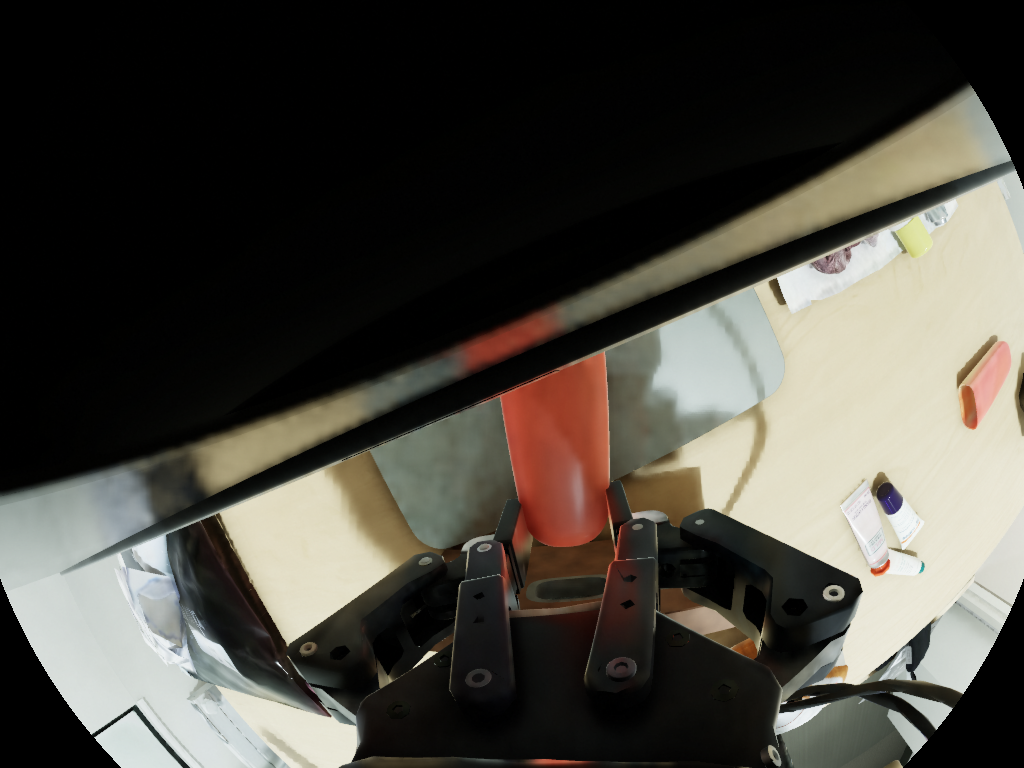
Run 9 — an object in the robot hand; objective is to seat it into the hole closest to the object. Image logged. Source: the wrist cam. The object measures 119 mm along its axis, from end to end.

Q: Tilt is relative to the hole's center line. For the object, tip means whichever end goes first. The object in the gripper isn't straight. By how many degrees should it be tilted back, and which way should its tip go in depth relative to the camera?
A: 3°, tip toward the camera

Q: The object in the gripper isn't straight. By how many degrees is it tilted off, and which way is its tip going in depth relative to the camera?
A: 3°, tip away from the camera

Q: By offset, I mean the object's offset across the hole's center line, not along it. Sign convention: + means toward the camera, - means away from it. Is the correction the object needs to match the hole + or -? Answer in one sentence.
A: The correction is -.

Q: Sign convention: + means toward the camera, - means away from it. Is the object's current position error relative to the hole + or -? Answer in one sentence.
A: The error is +.

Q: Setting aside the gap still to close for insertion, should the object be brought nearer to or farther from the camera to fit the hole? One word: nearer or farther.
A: farther
